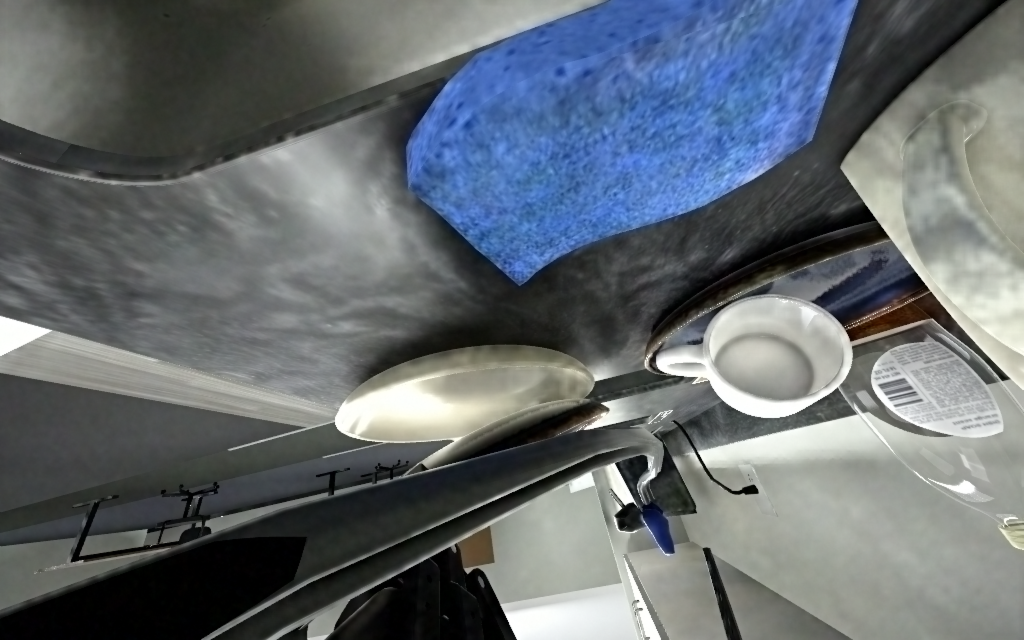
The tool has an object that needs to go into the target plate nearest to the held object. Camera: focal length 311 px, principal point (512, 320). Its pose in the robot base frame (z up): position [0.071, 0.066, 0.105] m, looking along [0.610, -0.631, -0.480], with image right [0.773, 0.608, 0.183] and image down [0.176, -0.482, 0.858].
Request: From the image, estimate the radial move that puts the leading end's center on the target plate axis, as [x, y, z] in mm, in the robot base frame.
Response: [-0.4, -1.8, 0.0]

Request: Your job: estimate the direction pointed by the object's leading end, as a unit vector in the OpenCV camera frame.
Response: [-0.45, -0.78, 0.43]

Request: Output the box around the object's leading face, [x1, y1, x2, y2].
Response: [384, 399, 560, 494]

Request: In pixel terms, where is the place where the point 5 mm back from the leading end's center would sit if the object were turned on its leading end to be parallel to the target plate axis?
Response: (481, 453)

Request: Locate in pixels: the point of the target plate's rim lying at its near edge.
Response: (469, 371)

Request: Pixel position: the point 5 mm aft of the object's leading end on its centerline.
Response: (482, 452)

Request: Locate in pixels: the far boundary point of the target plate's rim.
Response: (477, 434)

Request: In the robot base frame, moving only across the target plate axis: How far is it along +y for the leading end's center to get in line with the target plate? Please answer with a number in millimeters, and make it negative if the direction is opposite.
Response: -2

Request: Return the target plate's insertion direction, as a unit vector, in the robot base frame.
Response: [0.00, 0.00, -1.00]

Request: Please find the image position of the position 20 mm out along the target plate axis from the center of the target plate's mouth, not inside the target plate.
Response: (477, 435)

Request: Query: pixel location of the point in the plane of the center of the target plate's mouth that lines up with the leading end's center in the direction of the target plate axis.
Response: (476, 412)

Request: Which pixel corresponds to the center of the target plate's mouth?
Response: (474, 413)

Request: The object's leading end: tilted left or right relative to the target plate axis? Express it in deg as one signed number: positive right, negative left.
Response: -16

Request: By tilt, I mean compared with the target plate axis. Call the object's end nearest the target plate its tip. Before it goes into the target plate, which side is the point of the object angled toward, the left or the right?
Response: It's angled toward the left.

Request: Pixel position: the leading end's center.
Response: (480, 447)

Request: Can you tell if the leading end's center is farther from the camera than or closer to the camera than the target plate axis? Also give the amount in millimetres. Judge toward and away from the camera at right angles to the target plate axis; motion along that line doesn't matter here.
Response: Can't tell exactly from this view: probably between 4 mm closer and 12 mm farther. A closer look or another angle would help.

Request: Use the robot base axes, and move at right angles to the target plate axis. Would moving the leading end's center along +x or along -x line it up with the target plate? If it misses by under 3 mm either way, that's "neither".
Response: neither
